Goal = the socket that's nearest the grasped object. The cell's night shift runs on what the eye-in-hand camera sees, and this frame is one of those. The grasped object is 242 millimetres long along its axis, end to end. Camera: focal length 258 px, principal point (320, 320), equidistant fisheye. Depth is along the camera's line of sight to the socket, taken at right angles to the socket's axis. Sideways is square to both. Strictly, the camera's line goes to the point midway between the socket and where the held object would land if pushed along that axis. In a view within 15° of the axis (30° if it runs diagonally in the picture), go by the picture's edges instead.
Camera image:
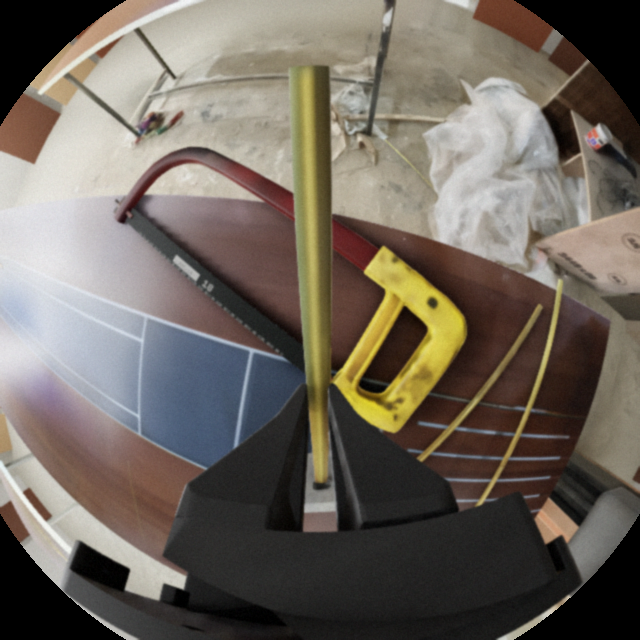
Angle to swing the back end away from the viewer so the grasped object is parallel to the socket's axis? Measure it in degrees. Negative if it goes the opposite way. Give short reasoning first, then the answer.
Leading end at (321, 480)
50 mm back along its center line: (320, 458)
If it were straight, that would be at (305, 447)
The difference has a component of 14.5 px toward the viewer
At about 1.11 px/mm, that's 14.5 / 1.11 = 13.1 mm
Its back end leans asin(13.1 / 50) = 15° that way, so its leading end points away from the viewer
=> 15
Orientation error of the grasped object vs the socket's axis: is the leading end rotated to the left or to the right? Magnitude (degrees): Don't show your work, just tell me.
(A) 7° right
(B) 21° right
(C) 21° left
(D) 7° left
D
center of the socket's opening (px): (321, 484)
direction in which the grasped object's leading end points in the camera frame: [0.01, 0.80, 0.59]
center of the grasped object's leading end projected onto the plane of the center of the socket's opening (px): (321, 481)
